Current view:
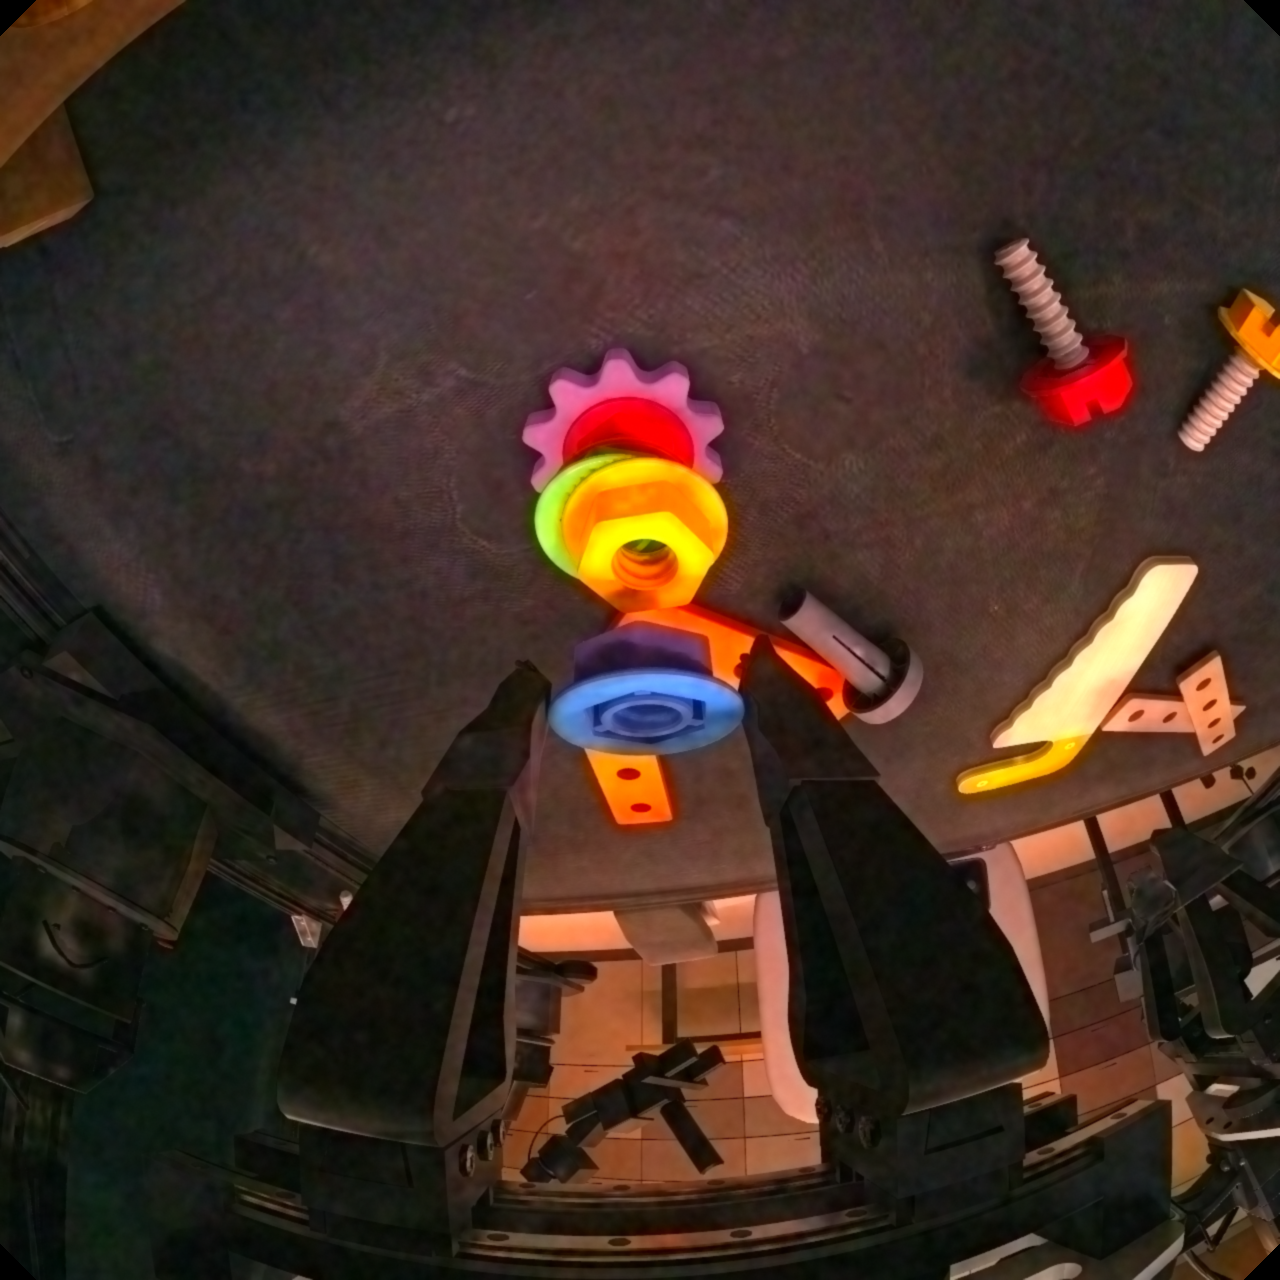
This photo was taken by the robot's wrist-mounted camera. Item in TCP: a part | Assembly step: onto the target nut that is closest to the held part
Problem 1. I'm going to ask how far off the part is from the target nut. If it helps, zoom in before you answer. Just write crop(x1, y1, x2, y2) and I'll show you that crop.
crop(450, 430, 810, 790)
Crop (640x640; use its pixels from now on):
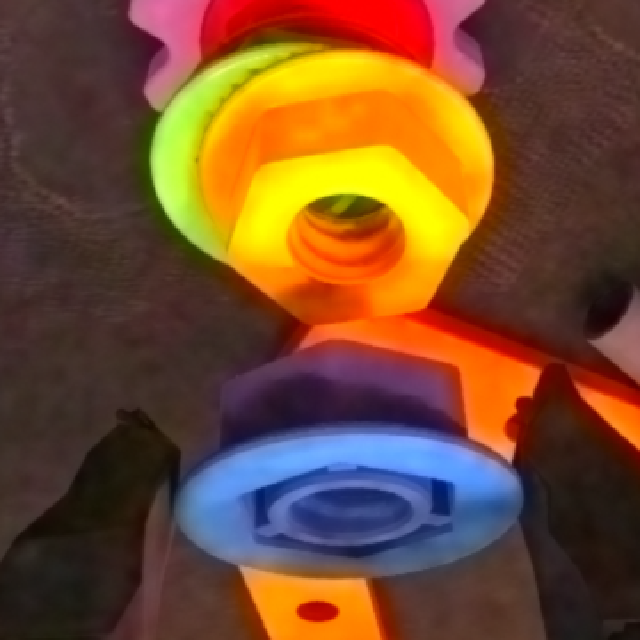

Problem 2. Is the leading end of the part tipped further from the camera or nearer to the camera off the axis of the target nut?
nearer

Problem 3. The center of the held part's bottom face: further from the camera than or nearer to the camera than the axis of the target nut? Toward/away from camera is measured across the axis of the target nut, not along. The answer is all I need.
further

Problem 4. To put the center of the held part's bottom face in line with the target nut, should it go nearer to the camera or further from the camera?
nearer

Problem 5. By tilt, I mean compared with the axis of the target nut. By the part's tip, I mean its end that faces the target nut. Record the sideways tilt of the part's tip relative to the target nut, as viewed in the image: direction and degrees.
Left, 2°
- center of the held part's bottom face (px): [345, 408]
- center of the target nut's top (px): [346, 241]
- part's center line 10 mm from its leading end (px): [348, 495]
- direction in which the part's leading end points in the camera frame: [-0.03, -0.85, 0.52]
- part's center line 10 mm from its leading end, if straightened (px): [345, 485]
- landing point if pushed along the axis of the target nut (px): [344, 305]
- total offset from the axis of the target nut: 9.6 mm
